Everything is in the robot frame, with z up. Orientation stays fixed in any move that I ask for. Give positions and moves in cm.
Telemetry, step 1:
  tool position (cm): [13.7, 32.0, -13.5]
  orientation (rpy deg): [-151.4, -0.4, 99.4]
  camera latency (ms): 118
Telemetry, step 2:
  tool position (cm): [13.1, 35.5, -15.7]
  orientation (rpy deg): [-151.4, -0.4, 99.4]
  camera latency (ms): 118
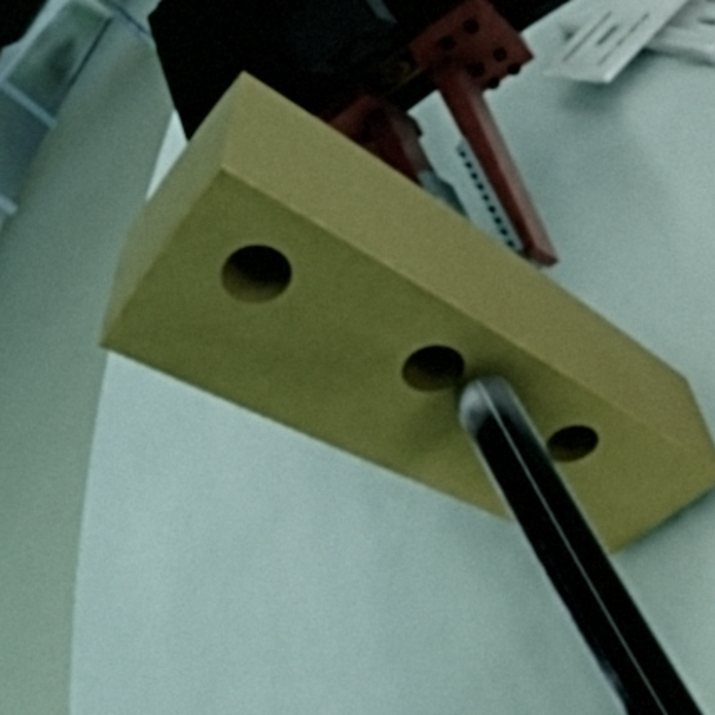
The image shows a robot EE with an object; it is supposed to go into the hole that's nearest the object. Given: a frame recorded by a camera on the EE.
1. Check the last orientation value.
[-151.4, -0.4, 99.4]
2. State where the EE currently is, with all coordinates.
[13.1, 35.5, -15.7]
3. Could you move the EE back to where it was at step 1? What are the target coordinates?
[13.7, 32.0, -13.5]
